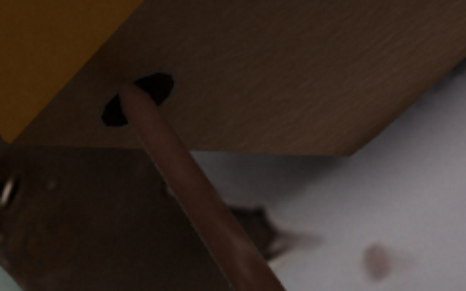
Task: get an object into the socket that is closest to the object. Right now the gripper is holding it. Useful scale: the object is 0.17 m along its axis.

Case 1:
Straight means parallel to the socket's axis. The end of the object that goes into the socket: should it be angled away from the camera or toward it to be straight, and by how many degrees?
Away from the camera, 4°
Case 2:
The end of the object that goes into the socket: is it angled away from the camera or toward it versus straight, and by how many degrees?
Toward the camera, 4°
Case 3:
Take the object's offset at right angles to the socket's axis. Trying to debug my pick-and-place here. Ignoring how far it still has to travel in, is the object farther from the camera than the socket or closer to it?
Closer
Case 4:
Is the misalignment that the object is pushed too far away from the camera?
No
